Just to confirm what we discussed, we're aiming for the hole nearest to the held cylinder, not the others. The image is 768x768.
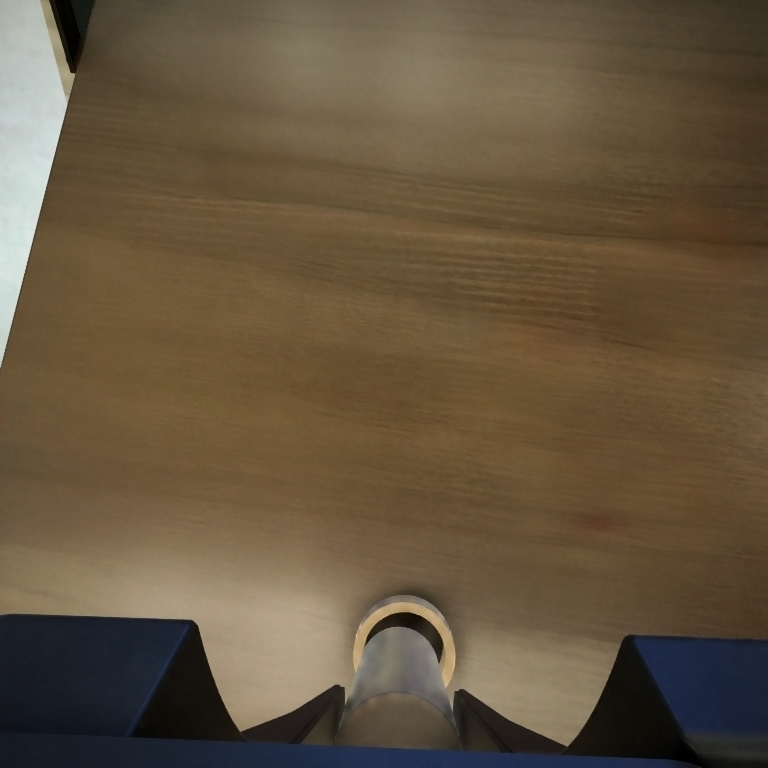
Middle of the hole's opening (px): (404,655)
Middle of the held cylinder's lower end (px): (398,668)
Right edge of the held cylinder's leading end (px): (438,668)
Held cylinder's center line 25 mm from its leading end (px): (398,687)
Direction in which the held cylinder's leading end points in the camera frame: [0.03, 0.25, 0.97]
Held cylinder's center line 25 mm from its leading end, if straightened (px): (398,694)
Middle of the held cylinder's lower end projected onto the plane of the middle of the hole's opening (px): (398,656)
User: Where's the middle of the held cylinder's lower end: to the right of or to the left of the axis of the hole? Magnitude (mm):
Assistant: Left, 2.1 mm
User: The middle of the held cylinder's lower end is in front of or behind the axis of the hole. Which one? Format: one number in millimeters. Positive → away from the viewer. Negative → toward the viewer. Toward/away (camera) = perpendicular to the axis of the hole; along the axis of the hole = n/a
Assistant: +0.4
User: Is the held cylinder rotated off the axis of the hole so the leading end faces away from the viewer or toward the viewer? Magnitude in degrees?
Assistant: Away, 5°
